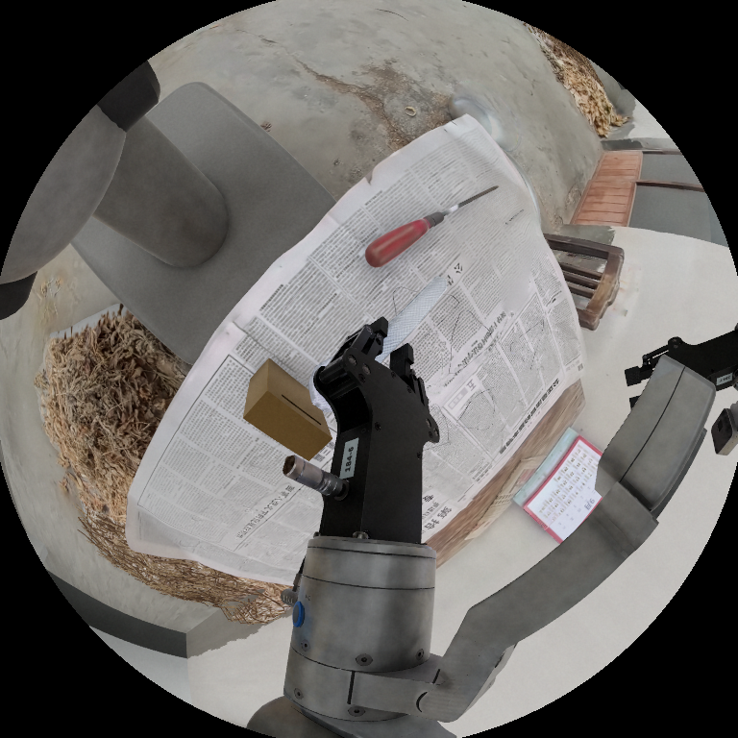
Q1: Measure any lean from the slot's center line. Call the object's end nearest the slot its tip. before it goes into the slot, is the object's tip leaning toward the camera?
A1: no
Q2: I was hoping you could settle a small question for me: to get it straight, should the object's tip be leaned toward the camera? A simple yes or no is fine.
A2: Yes
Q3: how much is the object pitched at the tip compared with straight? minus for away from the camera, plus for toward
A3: -6°
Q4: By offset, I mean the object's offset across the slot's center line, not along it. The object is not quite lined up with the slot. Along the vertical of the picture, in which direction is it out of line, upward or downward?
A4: Downward
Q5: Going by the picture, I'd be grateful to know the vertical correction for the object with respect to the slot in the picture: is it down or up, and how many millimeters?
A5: Up, 7.5 mm
